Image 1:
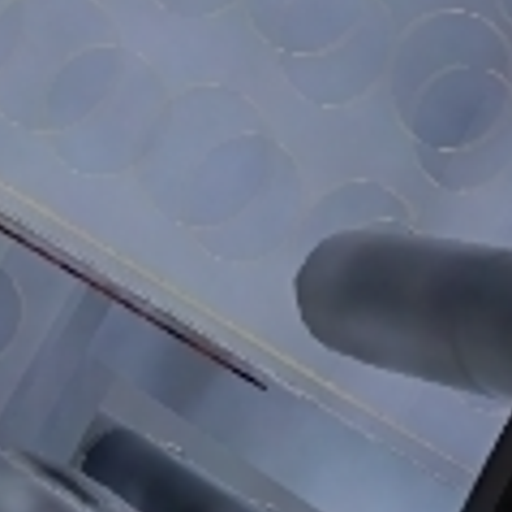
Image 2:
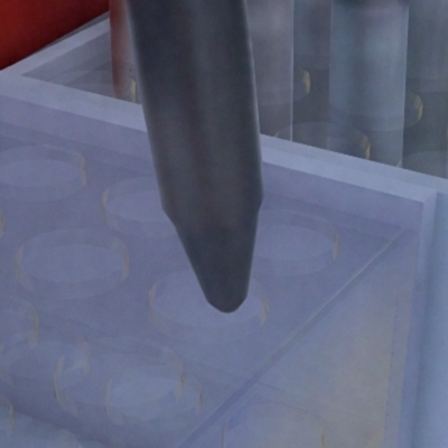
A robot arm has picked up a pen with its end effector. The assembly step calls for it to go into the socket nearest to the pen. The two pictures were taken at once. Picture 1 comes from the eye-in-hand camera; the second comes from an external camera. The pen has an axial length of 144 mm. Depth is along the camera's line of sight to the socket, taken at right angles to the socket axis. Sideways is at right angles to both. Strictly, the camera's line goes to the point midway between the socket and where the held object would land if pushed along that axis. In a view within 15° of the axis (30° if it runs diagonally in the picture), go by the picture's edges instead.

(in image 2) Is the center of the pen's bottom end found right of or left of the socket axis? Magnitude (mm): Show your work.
Leading end at [228, 305], socket at [208, 297]
Gap along the axis ≈ 2.2 mm
Pushed straight in, it lands at [227, 324]
Its miss has a component of 20.4 px right
Scale that way ≈ 9.56 px/mm
Offset = 20.4 / 9.56 = 2.1 mm
Answer: 2.1 mm right

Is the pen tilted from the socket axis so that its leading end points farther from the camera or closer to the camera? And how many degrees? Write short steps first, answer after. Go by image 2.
If it were straight, the pen would be seen about 60° from end-on
It's seen about 52° from end-on
Its rear end leans 60 - 52 = 8° closer to the camera, so its leading end points farther from the camera
Answer: 8 deg farther

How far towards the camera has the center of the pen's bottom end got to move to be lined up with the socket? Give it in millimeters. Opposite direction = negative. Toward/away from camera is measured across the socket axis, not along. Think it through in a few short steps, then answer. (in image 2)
Image 2: leading end at [228, 305], socket at [208, 297]
Image 1: leading end at [313, 283], socket at [360, 253]
Let g be the gap along the axis, d the offset away from image 2's camera, and s the offset to the right in image 2
s ≈ 2.1 mm
In image 2 it looks -0.8 mm out along the axis: 0.86 g + 0.5 d = -0.8
In image 1 it looks -2.6 mm out along the axis: 0.43 g + 0.82 d + 0.38 s = -2.6
Solving: g = 2.1 mm, d = -5.3 mm
Answer: -5.3

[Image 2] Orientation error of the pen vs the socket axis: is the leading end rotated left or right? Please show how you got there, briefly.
Leading end at [228, 305]
30 mm back along its center line: [191, 45]
If it were straight, that would be at [242, 27]
The difference has a component of 49.4 px left
At about 10.92 px/mm, that's 49.4 / 10.92 = 4.5 mm
Its rear end leans asin(4.5 / 30) = 9° that way, so its leading end points right
Answer: Right
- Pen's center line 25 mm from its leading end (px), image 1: [392, 300]
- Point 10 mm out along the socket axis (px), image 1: [404, 277]
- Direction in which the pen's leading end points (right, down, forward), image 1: [-0.26, 0.19, 0.95]
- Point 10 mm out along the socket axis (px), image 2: [211, 213]
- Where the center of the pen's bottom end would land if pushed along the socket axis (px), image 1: [304, 278]
